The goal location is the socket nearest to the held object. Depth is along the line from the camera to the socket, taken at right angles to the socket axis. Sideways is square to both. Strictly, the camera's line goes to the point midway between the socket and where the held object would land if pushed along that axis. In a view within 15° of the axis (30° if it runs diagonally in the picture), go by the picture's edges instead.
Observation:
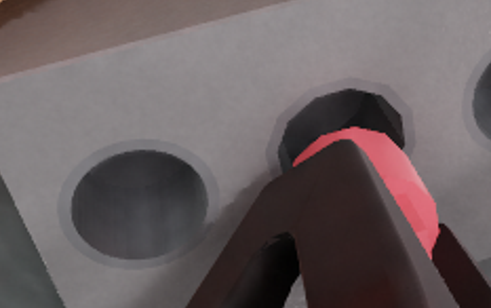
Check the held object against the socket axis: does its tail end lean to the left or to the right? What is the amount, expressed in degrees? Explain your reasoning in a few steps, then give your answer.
Leading end at (347, 181)
10 mm back along its center line: (365, 220)
If it were straight, that would be at (368, 225)
The difference has a component of 1.0 px to the left
At about 7.92 px/mm, that's 1.0 / 7.92 = 0.1 mm
Its tail end leans asin(0.1 / 10) = 1° that way, so its leading end points to the right
Answer: left, 1 degree
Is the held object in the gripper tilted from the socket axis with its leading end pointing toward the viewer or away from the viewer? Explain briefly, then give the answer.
If it were straight, the held object would be seen about 38° from end-on
It's seen about 33° from end-on
Its tail end leans 38 - 33 = 5° toward the viewer, so its leading end points away from the viewer
Answer: away
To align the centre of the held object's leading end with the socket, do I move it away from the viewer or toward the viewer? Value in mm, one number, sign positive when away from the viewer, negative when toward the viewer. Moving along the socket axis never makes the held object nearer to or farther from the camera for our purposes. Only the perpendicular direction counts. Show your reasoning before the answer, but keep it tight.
Leading end at (347, 181), socket at (342, 147)
Gap along the axis ≈ 2.0 mm
Pushed straight in, it lands at (343, 173)
Its miss has a component of 23.0 px away from the viewer
Scale that way ≈ 5.83 px/mm
Offset = 23.0 / 5.83 = 3.9 mm
Answer: -3.9
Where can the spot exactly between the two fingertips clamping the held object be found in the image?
(360, 207)
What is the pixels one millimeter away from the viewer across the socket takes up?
5.9
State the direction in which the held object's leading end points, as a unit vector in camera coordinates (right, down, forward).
[-0.21, -0.43, 0.88]
